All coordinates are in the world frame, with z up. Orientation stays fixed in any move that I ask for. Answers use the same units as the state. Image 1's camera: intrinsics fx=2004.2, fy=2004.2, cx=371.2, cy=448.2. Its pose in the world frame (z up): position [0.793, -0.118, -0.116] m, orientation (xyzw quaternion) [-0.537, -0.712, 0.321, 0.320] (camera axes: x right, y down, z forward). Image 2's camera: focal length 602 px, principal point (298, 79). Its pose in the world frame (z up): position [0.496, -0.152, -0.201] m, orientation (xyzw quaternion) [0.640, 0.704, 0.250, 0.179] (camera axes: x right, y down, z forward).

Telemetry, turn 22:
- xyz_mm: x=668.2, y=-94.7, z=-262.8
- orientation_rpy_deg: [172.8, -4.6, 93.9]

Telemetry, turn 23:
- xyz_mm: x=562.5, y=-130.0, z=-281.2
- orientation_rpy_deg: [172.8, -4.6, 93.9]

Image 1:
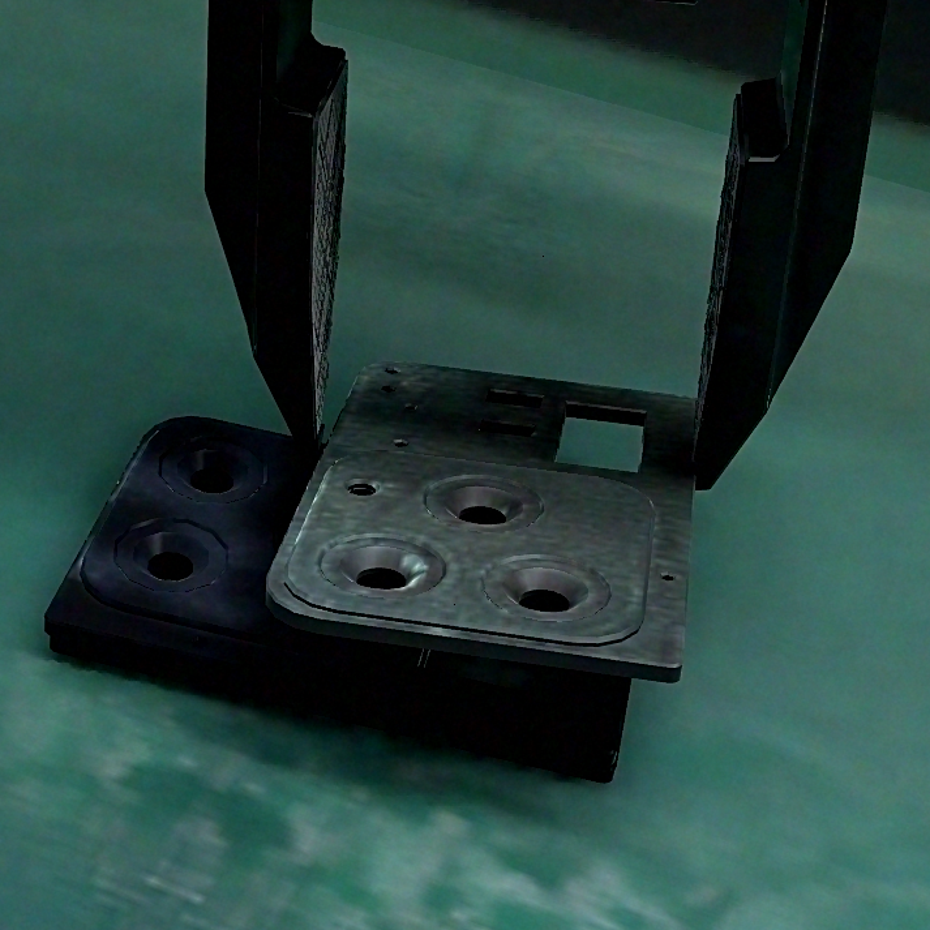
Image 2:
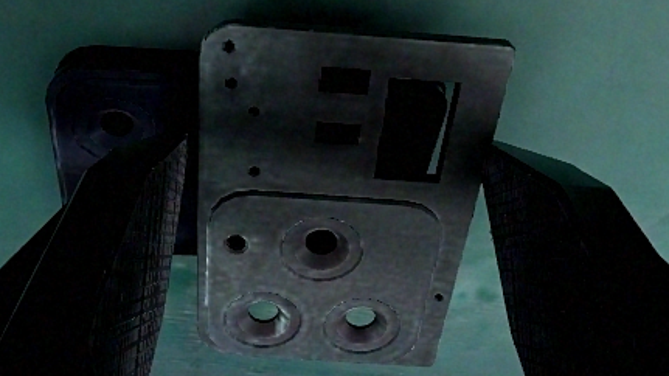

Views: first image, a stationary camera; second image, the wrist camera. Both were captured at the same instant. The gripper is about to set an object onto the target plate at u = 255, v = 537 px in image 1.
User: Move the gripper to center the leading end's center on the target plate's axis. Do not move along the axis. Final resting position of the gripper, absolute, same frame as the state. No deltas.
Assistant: x=566.9, y=-161.6, z=-281.2
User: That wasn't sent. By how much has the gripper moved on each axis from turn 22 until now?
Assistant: x=-105.7, y=-35.3, z=-18.4
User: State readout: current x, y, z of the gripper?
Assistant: x=562.5, y=-130.0, z=-281.2
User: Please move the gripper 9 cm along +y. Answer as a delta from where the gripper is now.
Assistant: x=0.0, y=90.0, z=0.0
